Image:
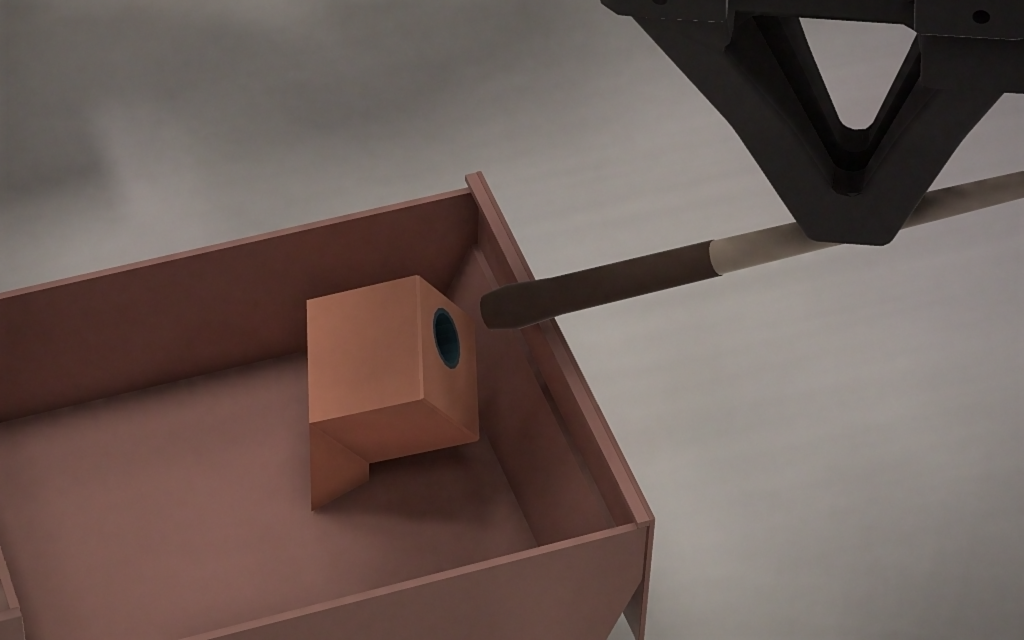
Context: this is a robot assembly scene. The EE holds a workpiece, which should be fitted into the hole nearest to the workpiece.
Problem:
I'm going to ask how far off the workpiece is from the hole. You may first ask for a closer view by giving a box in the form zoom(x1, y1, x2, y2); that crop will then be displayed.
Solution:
zoom(390, 180, 710, 500)
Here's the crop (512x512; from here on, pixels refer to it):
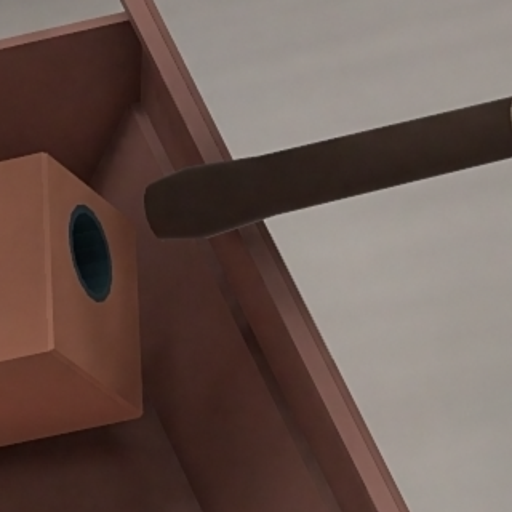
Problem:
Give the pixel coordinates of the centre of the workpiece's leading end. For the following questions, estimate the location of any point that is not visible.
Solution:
(158, 211)
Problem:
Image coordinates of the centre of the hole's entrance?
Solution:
(90, 253)
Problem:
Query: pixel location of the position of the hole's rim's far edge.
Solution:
(106, 249)
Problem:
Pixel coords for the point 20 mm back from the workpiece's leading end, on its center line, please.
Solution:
(315, 174)
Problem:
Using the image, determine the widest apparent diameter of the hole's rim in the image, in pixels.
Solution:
83
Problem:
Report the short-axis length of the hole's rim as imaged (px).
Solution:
32
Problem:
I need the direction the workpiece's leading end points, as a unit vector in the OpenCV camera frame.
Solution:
[-0.88, 0.21, 0.43]
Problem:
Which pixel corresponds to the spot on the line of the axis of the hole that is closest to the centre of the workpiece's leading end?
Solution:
(166, 236)
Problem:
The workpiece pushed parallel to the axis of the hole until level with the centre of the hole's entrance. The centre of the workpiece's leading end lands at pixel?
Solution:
(82, 228)
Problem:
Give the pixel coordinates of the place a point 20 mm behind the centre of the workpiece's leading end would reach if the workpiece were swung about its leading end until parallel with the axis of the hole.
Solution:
(321, 175)
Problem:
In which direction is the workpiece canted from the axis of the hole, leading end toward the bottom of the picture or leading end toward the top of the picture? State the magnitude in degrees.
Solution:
1 degree down
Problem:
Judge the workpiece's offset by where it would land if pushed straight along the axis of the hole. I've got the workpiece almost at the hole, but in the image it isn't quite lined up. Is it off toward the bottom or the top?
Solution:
top
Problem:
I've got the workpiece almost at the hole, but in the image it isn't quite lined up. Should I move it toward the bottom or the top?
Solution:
bottom
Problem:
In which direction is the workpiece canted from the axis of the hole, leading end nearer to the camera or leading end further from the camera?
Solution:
further
